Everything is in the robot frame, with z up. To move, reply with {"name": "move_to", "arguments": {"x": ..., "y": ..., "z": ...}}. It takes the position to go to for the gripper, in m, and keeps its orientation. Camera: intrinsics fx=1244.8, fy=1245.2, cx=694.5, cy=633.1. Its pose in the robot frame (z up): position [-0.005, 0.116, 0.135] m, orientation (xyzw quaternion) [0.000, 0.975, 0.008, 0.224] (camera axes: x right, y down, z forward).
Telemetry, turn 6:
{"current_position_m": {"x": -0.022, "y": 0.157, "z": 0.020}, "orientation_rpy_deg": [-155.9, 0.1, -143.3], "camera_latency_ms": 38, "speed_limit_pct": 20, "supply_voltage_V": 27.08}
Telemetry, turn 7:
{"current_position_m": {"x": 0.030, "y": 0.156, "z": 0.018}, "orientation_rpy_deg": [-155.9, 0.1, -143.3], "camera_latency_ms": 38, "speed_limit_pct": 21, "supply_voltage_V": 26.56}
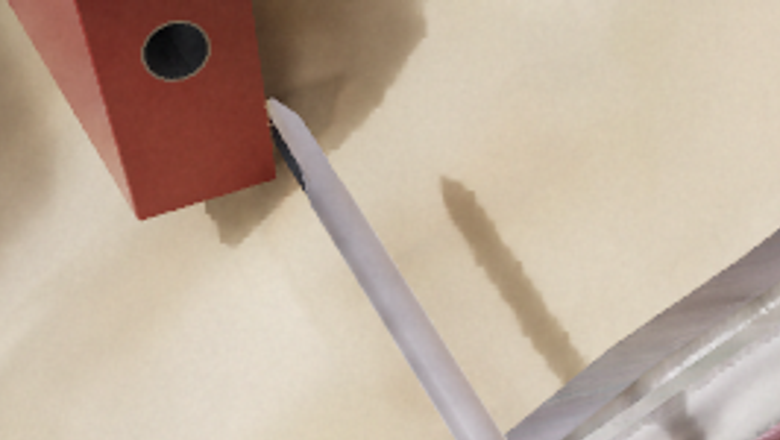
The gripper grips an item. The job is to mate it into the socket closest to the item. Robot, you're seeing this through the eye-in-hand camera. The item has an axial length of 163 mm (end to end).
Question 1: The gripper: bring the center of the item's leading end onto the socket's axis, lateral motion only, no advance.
{"name": "move_to", "arguments": {"x": 0.036, "y": 0.160, "z": 0.017}}

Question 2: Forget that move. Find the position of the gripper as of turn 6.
{"x": -0.022, "y": 0.157, "z": 0.020}

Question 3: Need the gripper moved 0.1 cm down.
{"name": "move_to", "arguments": {"x": 0.030, "y": 0.156, "z": 0.017}}
